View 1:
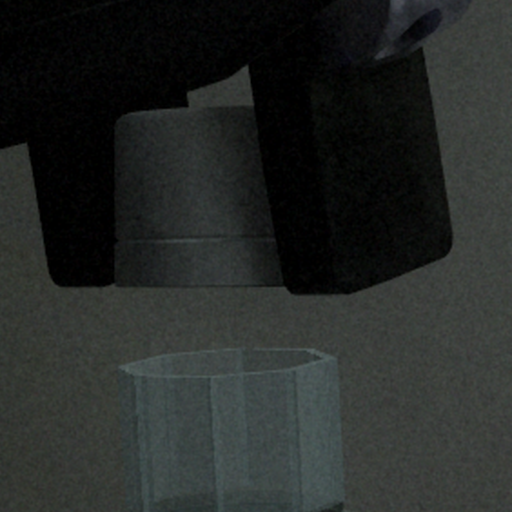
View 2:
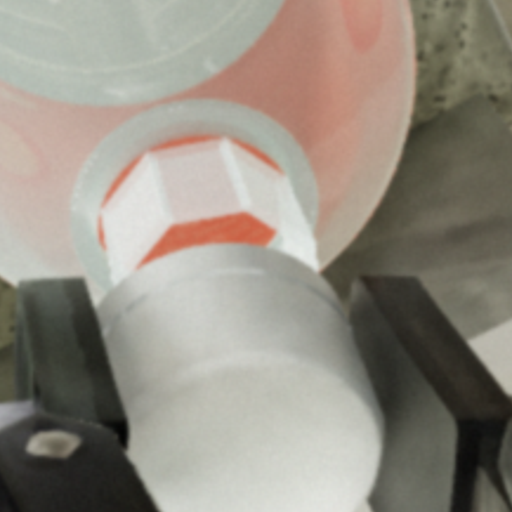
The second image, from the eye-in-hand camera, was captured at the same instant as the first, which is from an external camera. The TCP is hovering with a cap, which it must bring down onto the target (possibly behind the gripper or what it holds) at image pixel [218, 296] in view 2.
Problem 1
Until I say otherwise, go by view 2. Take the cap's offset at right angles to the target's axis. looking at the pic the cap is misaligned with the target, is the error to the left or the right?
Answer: to the left
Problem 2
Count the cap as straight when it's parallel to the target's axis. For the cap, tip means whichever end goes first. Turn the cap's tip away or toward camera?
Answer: away
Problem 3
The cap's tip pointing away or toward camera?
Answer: toward
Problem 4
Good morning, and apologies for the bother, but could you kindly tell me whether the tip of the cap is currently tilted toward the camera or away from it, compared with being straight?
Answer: Toward
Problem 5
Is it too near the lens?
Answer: No
